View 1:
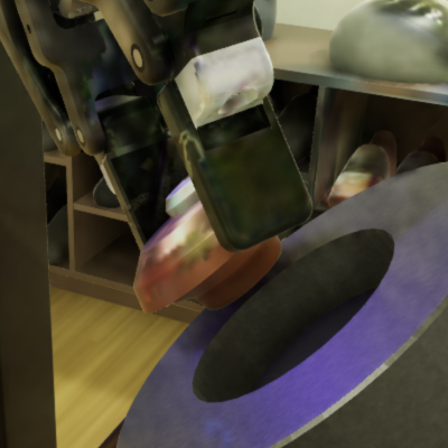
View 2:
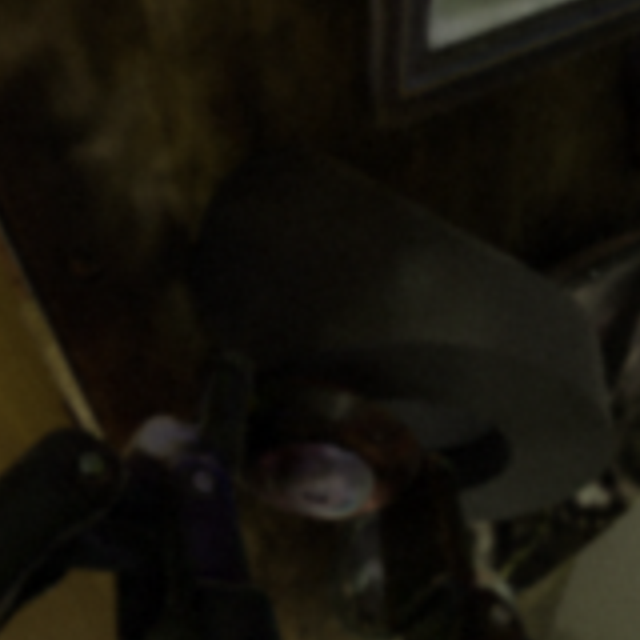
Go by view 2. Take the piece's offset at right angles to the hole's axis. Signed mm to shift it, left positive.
-21.6 mm
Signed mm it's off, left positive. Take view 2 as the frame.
21.6 mm
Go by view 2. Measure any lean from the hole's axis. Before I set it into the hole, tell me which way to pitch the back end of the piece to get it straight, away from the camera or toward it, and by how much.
Away from the camera by 2°
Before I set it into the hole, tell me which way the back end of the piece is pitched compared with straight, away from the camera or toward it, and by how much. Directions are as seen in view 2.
Toward the camera by 2°
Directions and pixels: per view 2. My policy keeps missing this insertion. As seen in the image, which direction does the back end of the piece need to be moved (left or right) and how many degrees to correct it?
Right, 3 degrees
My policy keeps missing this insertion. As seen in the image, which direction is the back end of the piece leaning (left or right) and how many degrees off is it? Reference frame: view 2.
Left, 3 degrees
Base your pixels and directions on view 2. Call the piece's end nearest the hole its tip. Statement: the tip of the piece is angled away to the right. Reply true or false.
true
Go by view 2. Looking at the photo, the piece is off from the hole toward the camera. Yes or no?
Yes
